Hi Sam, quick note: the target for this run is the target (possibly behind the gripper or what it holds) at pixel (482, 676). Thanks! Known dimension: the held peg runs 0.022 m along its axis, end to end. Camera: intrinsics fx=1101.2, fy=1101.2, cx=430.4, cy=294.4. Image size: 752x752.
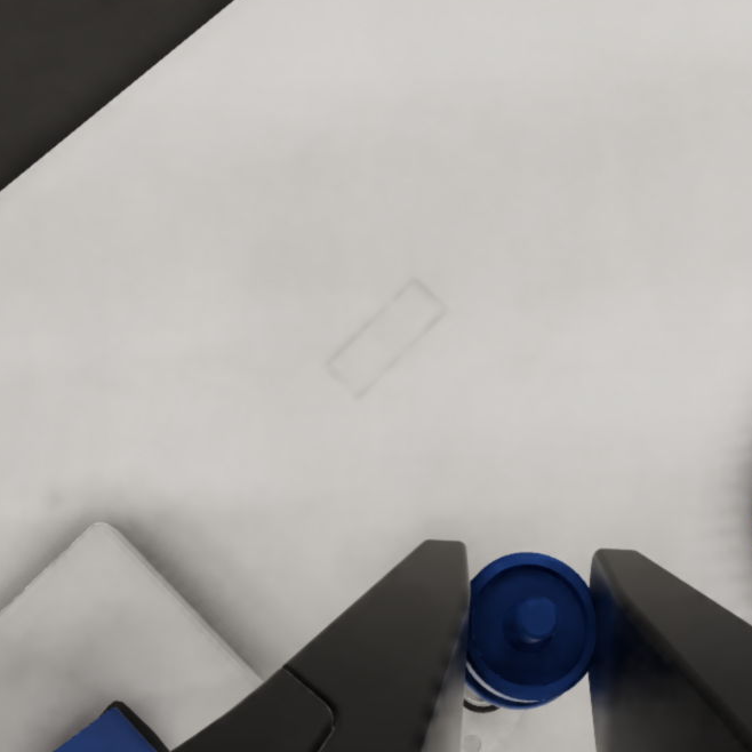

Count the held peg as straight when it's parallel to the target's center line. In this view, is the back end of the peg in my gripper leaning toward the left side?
Yes
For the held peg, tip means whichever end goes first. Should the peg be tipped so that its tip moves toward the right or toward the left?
Its tip should move toward the left.
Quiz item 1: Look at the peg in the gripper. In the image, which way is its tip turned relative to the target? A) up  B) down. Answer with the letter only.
B
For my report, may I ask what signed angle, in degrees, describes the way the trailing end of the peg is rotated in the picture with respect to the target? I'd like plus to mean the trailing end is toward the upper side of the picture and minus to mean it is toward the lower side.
+3°
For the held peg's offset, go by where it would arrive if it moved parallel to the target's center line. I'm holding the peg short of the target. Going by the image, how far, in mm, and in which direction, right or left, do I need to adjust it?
0.6 mm, left
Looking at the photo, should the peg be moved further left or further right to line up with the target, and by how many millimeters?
Further left, 0.6 mm
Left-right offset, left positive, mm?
-0.6 mm
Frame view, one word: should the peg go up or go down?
down
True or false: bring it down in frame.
True
